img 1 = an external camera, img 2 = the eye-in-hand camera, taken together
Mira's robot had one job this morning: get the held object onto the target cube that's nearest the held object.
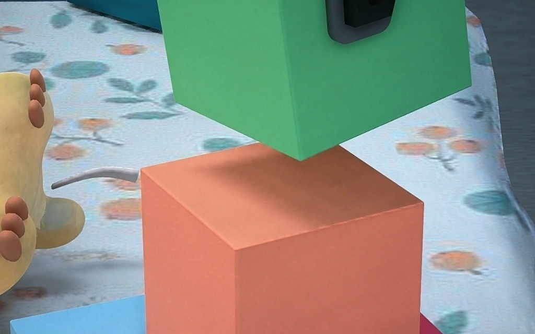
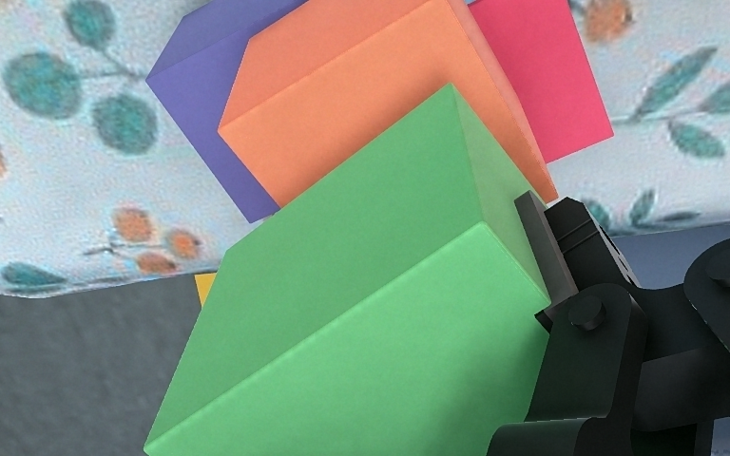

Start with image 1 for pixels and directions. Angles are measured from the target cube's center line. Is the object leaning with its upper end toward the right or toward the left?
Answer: Its upper end is leaning toward the left.

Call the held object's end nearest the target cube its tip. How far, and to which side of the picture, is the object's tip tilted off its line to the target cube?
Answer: 8° to the right

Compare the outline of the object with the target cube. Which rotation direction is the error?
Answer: Counterclockwise

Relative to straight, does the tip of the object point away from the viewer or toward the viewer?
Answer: away

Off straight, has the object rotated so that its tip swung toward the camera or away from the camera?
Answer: Away from the camera

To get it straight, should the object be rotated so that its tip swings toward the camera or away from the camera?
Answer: Toward the camera

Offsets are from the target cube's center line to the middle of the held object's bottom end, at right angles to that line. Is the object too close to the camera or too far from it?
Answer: Too far

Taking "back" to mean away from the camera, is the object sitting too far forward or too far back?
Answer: too far back

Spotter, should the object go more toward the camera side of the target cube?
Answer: Yes

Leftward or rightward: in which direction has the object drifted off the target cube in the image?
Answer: Rightward
